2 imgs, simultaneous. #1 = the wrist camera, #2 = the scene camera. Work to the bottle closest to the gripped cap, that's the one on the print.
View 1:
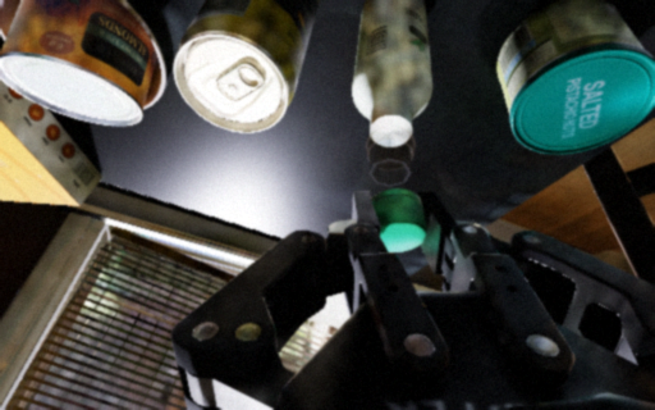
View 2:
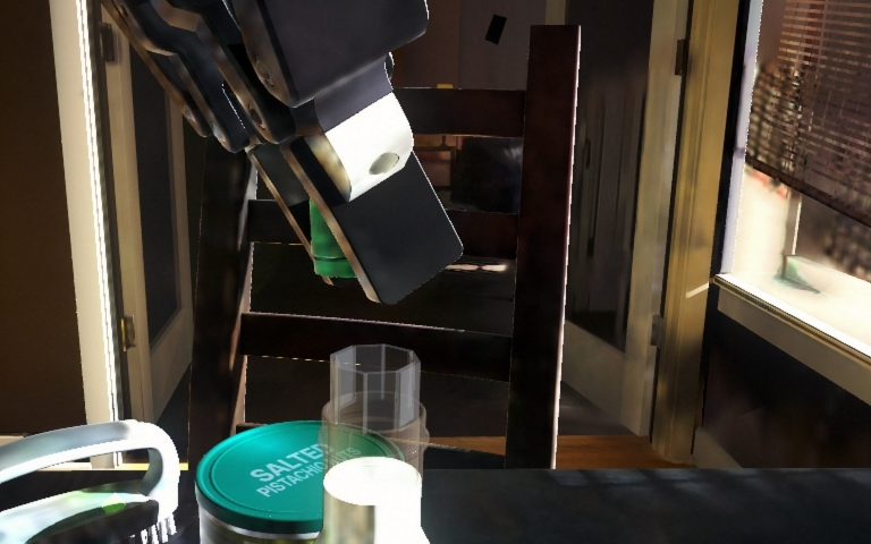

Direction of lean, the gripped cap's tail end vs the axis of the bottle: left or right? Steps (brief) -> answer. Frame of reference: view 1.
Leading end at x=393, y=206
10 mm back along its center line: x=396, y=223
If it were straight, that would be at x=393, y=224
The difference has a component of 2.7 px right
At about 2.28 px/mm, that's 2.7 / 2.28 = 1.2 mm
Its tail end leans asin(1.2 / 10) = 7° that way, so its leading end points left
Final answer: Right
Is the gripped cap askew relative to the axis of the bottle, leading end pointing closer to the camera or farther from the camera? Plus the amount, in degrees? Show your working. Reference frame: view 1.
If it were straight, the gripped cap would be seen about 53° from end-on
It's seen about 53° from end-on
Its tail end leans 53 - 53 = 0°
Final answer: 0°
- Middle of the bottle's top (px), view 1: x=389, y=173
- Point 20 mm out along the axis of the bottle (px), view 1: x=389, y=205
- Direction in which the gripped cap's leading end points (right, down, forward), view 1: [0.00, -0.78, 0.62]
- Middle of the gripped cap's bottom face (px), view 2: x=371, y=268
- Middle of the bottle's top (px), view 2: x=375, y=358
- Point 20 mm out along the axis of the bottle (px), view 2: x=376, y=272
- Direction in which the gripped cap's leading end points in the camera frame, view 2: [0.05, 0.99, 0.14]
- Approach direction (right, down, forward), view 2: [-0.03, 0.97, 0.23]
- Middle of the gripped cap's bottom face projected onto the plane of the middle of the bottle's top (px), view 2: x=370, y=355
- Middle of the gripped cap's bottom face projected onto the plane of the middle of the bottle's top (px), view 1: x=393, y=173
